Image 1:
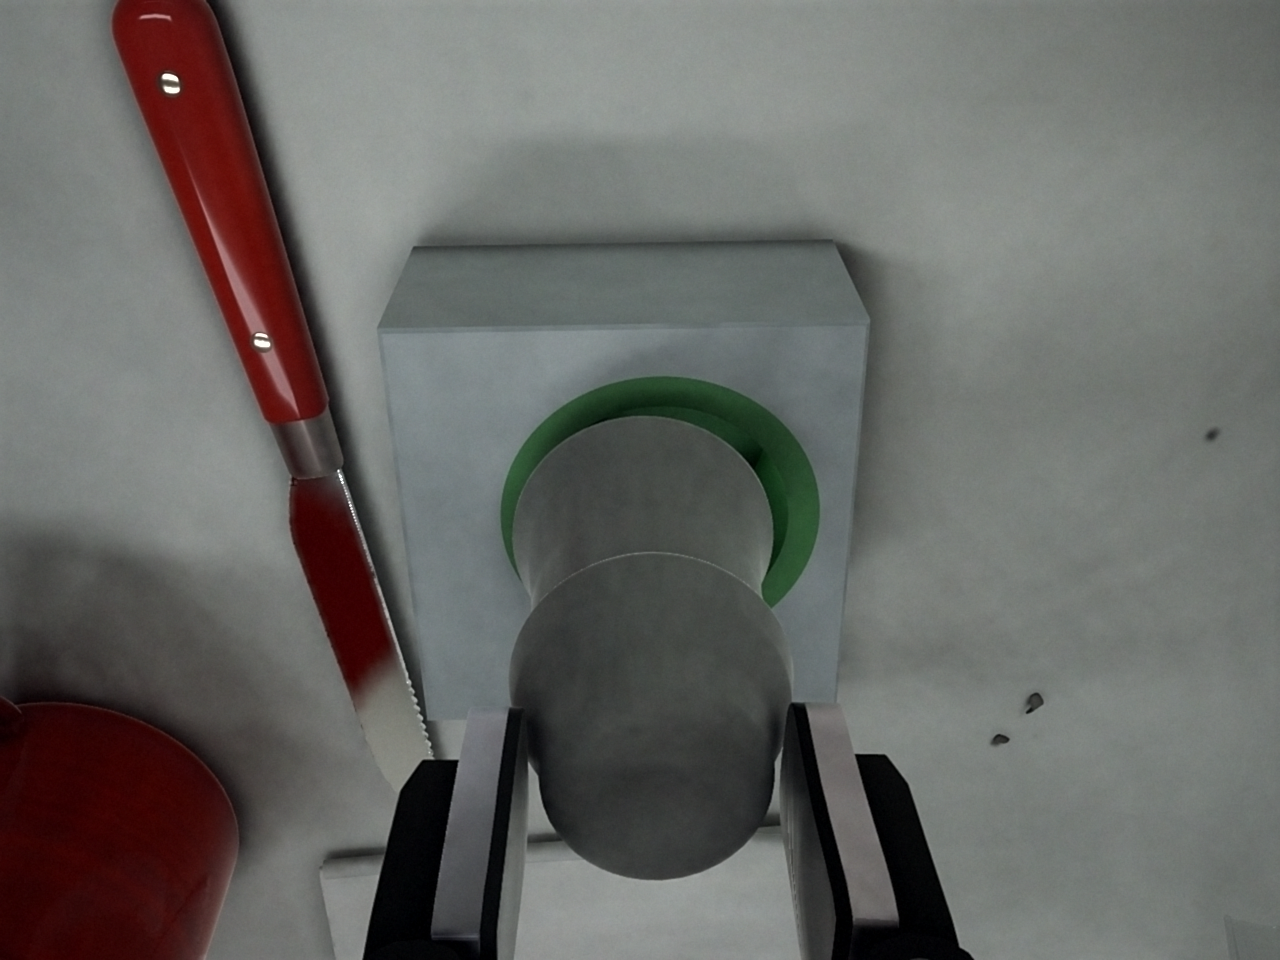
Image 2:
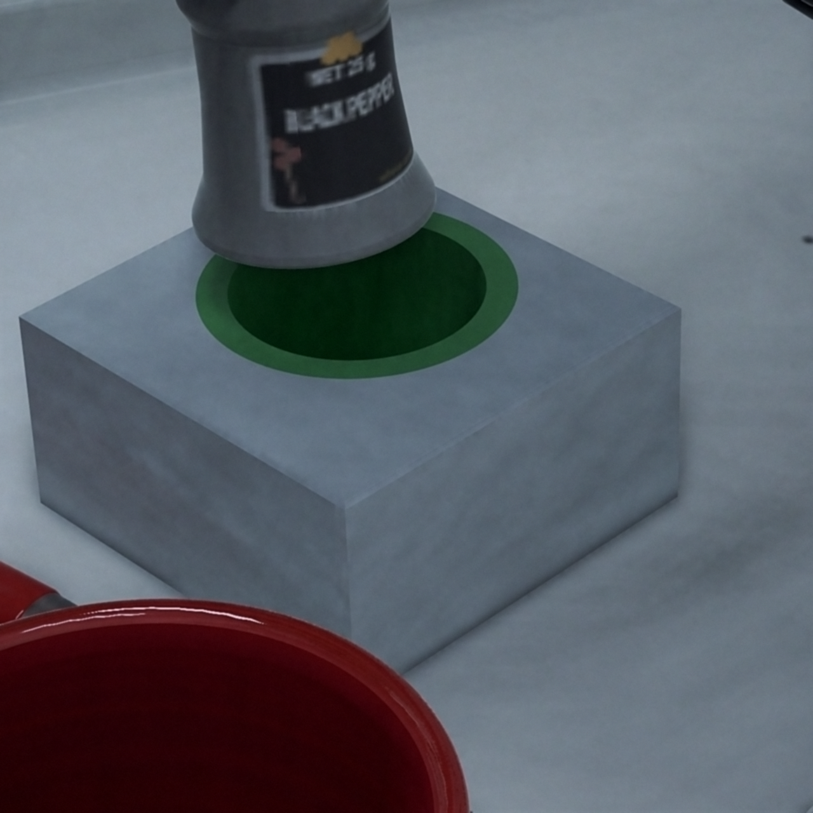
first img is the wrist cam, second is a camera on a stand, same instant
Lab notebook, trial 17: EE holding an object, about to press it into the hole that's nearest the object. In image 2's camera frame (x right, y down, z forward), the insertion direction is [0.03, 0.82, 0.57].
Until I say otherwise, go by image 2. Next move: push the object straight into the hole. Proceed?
Not yet. Tilt the object's tail end 4° right and 5° to the near side, pivoting on its leading end. Move the object 7 mm right and 3 mm to the near side. Then push it straight in.
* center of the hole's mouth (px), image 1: [660, 521]
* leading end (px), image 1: [642, 534]
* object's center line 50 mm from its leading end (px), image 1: [652, 700]
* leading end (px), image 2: [314, 213]
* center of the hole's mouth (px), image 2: [356, 287]
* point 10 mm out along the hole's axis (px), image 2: [354, 241]
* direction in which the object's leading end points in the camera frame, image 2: [0.10, 0.86, 0.50]
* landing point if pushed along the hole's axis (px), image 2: [318, 282]
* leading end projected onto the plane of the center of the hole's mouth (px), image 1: [641, 491]
